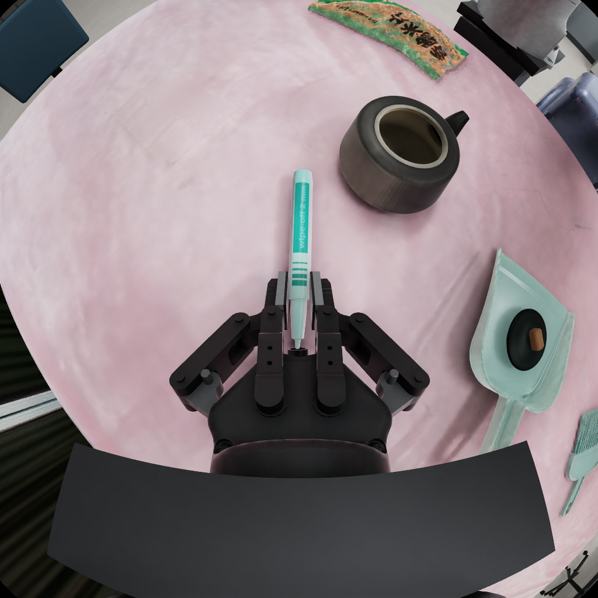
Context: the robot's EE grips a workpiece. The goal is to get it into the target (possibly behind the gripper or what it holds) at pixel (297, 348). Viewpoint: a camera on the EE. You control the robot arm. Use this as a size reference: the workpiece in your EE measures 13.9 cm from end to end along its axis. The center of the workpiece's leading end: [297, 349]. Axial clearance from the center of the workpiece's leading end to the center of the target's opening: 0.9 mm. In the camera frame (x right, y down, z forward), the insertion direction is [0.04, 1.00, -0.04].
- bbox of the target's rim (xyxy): [289, 347, 305, 350]

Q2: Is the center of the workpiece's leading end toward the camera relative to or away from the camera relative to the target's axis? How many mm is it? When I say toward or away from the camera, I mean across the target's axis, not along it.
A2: Can't tell exactly from this view: probably between 26.0 mm toward and 3.0 mm toward. I'd look again from closer, or from another side.
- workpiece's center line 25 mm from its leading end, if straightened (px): [296, 315]

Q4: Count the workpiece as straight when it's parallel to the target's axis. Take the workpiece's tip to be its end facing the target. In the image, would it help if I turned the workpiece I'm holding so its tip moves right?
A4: Yes
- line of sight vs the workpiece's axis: 82°
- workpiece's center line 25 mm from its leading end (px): [298, 315]
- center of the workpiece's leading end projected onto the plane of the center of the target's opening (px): [297, 350]
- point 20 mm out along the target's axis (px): [296, 322]
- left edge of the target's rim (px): [289, 349]
